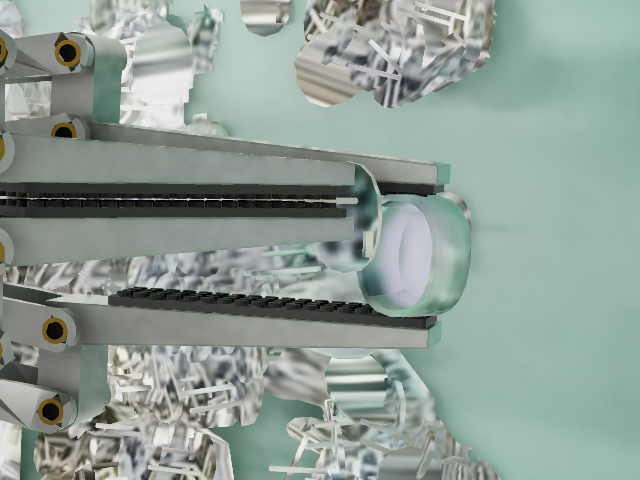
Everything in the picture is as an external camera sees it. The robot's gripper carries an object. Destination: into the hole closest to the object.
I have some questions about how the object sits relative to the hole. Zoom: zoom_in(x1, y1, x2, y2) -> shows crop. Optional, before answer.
zoom_in(160, 70, 530, 440)
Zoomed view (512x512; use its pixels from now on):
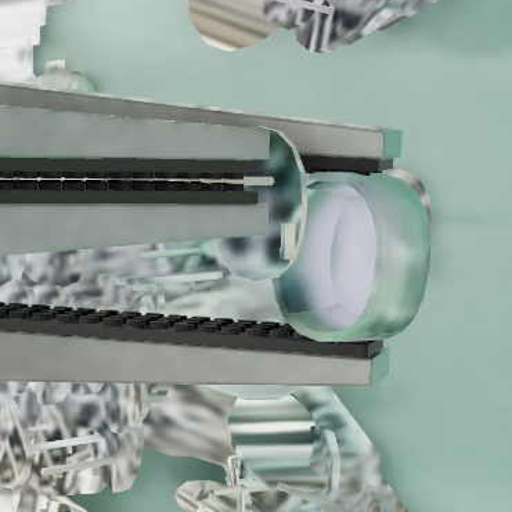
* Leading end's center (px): (259, 203)
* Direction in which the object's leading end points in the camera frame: [0.69, -0.02, 0.72]
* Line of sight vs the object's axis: 43°
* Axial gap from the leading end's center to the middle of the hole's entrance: 12.5 mm

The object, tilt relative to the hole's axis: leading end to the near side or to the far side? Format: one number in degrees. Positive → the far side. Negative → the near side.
-1
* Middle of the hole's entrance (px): (326, 256)

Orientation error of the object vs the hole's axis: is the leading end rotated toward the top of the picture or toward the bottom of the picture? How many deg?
0°
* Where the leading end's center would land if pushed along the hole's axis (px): (313, 203)

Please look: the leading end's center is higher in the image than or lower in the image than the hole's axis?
Higher

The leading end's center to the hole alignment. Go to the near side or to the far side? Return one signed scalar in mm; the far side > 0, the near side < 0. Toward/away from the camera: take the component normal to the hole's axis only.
-2.6

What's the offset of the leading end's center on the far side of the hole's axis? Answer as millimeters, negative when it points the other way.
+2.6
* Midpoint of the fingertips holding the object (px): (213, 180)
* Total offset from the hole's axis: 8.8 mm
